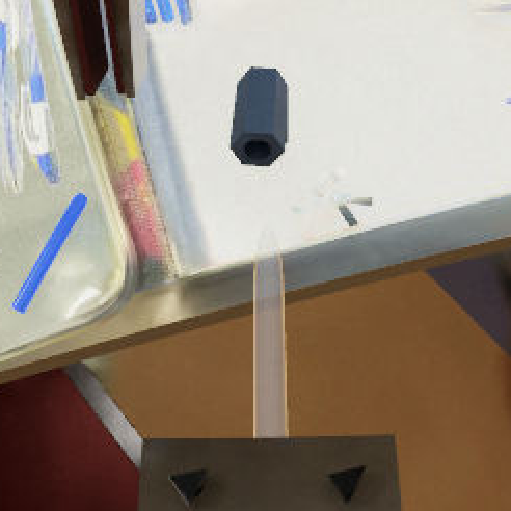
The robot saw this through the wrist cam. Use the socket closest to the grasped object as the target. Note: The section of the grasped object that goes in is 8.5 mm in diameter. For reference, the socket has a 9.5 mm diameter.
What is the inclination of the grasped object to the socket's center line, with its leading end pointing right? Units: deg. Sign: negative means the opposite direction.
-3
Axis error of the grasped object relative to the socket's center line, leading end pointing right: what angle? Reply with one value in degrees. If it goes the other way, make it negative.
-3
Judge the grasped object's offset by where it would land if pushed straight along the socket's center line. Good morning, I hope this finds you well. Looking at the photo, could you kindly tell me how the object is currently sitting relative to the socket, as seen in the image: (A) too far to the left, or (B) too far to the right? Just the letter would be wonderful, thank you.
B
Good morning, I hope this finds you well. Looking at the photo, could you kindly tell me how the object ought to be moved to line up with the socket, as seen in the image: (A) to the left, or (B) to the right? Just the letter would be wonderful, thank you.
A
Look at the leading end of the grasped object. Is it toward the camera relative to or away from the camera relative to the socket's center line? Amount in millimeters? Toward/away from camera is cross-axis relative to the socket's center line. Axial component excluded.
away, 2 mm
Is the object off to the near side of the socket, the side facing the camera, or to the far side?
far
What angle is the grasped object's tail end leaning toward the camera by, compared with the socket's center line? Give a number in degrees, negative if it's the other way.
1
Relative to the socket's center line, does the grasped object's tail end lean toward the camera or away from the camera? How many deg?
toward, 1°
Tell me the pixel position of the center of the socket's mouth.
[257, 149]
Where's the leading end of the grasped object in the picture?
[267, 229]
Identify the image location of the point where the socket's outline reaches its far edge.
[256, 159]
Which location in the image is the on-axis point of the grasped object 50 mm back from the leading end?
[269, 375]
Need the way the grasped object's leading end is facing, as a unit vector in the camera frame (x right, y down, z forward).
[-0.02, -0.89, 0.45]
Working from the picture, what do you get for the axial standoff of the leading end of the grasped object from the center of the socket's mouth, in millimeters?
33 mm
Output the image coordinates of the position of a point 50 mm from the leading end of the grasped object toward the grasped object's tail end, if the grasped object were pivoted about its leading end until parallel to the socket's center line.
[259, 376]
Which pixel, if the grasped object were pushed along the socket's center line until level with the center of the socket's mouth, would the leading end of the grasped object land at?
[272, 154]
